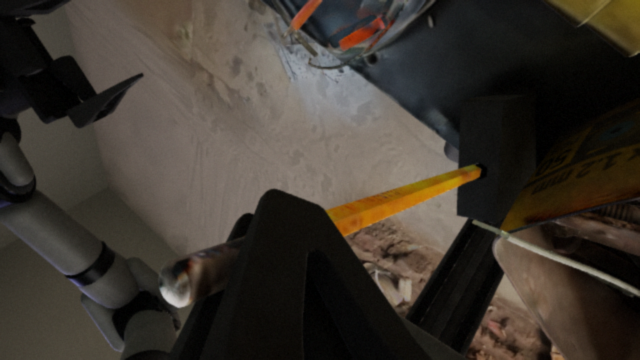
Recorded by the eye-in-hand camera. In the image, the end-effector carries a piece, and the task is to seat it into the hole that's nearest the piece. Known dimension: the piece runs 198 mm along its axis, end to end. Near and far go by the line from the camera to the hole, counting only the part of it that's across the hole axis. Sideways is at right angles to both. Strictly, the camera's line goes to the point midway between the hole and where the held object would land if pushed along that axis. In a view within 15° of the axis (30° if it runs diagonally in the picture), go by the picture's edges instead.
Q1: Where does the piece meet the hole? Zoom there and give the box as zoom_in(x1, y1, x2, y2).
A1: zoom_in(450, 130, 550, 230)
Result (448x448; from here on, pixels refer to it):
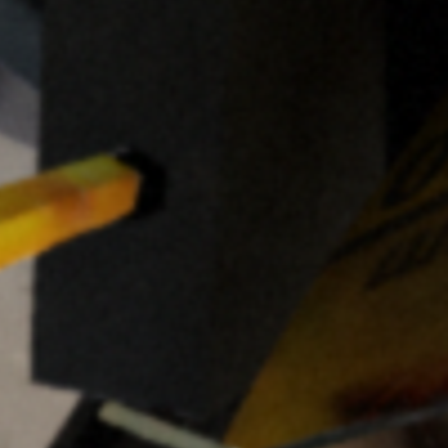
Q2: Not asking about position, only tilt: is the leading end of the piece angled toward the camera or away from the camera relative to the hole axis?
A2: Away
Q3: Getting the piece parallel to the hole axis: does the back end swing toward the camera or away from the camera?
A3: Away
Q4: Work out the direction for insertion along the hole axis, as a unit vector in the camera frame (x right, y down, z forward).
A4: [0.69, -0.22, 0.69]
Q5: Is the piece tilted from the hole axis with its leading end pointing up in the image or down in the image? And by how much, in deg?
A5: Down, 1°
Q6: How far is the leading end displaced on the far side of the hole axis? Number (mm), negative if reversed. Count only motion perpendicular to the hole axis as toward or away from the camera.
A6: -5.7
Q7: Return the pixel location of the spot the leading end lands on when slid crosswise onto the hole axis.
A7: x=99, y=199
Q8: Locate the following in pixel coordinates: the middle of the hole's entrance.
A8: x=130, y=184
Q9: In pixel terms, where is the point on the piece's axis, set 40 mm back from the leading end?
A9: x=48, y=209
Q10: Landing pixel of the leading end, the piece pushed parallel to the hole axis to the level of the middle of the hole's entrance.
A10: x=166, y=162
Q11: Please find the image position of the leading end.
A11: x=136, y=176
